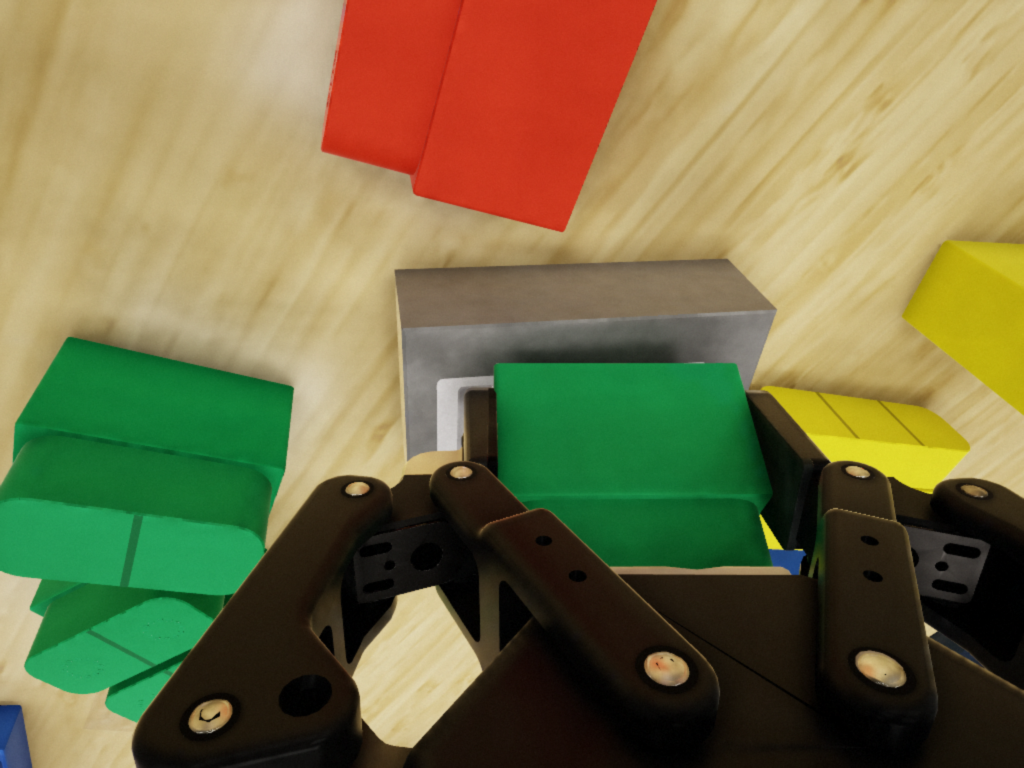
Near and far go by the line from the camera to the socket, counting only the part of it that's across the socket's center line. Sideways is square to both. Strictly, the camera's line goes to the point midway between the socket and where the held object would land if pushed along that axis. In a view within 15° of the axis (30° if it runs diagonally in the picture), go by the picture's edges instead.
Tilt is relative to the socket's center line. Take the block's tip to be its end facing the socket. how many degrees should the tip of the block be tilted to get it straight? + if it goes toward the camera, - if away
-10.6°
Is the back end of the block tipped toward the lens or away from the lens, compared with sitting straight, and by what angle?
Away from the lens, 10.6°
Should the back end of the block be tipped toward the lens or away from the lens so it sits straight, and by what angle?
Toward the lens, 10.6°
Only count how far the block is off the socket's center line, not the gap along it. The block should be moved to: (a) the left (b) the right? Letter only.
a
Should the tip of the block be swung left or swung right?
It should be swung left.
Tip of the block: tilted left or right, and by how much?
Right by 14.3°
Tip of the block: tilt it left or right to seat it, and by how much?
Left by 14.3°
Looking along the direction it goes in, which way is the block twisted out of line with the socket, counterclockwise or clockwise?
It's twisted 3.7° counterclockwise out of line.
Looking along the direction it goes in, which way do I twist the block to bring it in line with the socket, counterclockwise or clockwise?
Twist it 3.7° clockwise.
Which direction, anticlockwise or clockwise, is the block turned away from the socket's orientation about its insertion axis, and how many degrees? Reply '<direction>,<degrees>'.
anticlockwise,3.7
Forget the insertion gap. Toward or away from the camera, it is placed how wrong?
Too much toward the camera
